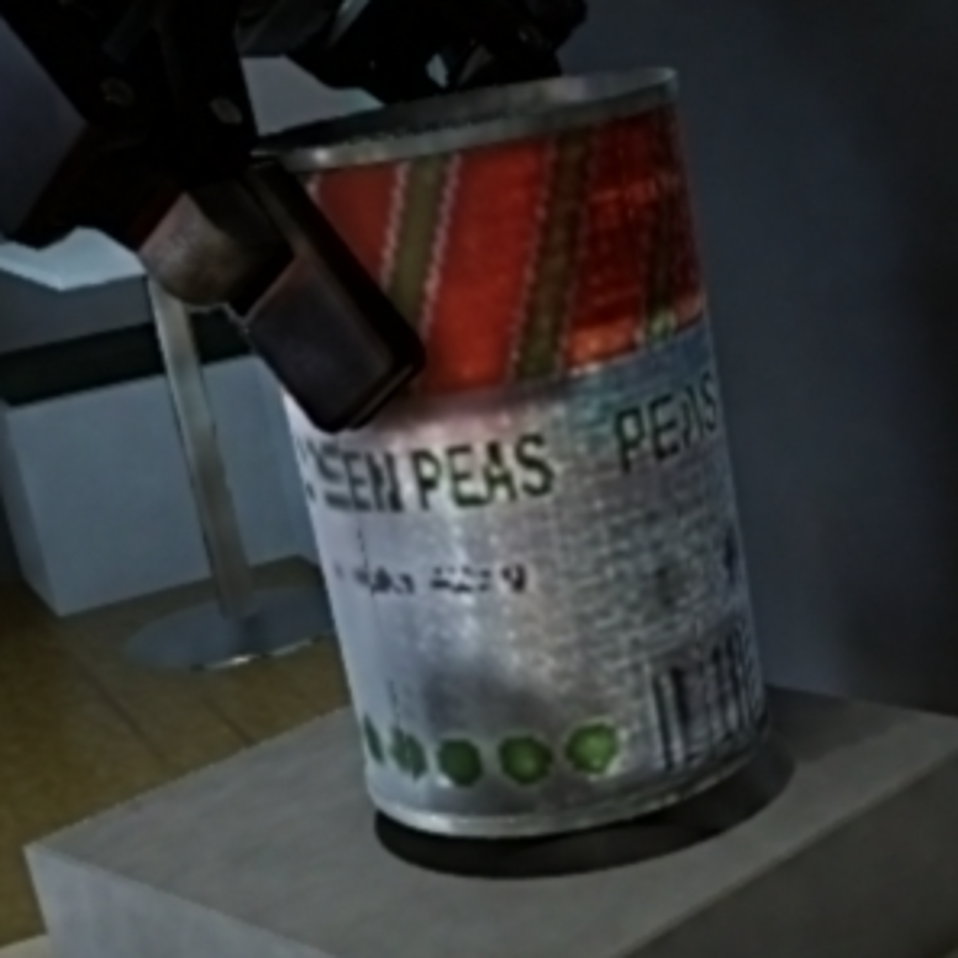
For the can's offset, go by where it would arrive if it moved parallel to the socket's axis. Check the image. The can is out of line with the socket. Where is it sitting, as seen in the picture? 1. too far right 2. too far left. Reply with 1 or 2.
2
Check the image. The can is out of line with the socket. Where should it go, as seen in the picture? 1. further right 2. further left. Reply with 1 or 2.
1
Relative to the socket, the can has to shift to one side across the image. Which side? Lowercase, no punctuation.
right
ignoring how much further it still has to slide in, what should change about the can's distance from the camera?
make it closer
